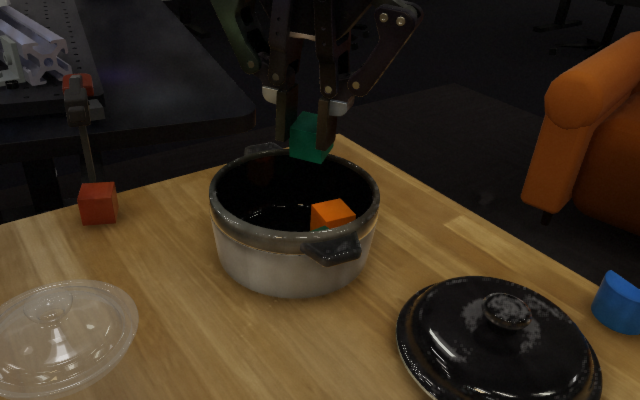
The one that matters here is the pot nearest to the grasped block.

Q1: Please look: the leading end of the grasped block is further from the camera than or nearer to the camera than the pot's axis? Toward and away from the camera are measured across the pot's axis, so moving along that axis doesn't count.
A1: Further
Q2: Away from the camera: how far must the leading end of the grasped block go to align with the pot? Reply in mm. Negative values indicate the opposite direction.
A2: -22
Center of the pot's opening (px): (295, 185)
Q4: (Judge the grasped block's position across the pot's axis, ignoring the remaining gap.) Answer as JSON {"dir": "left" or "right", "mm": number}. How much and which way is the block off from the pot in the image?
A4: {"dir": "right", "mm": 11}
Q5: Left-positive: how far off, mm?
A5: -11 mm
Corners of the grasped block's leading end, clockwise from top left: (303, 139), (333, 146), (321, 164), (289, 156)
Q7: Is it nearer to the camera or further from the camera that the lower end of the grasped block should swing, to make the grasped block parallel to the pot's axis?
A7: Nearer
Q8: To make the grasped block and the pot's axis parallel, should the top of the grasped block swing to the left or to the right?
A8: Right
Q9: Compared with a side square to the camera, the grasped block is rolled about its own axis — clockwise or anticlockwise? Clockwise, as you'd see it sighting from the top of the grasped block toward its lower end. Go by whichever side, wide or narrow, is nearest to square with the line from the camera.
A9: Clockwise
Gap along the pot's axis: 17 mm
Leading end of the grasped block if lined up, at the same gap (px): (296, 165)
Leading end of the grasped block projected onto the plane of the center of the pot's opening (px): (310, 172)
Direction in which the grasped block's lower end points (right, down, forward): [-0.01, 0.77, 0.63]
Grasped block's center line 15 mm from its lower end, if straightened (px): (312, 133)
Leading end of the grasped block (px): (311, 151)
